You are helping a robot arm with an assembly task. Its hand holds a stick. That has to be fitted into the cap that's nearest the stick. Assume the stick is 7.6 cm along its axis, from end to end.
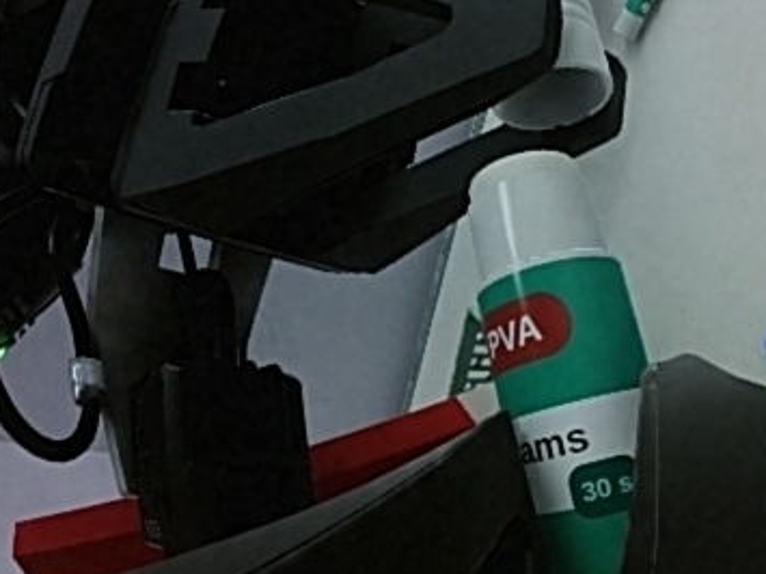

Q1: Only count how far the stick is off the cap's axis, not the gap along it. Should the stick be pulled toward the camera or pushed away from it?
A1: pushed
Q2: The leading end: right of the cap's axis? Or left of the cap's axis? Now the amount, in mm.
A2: left, 6.7 mm
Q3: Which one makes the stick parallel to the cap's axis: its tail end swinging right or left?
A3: left
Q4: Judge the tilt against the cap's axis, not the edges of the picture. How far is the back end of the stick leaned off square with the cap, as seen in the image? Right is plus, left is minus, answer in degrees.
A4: 3.6°
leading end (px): (522, 176)
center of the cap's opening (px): (553, 99)
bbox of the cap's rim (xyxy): [498, 66, 606, 127]
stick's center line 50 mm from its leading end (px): (611, 538)
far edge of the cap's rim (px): (557, 125)
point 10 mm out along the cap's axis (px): (565, 154)
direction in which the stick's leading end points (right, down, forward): [-0.21, -0.88, 0.43]
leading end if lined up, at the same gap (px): (571, 184)
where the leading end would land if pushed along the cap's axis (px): (506, 87)
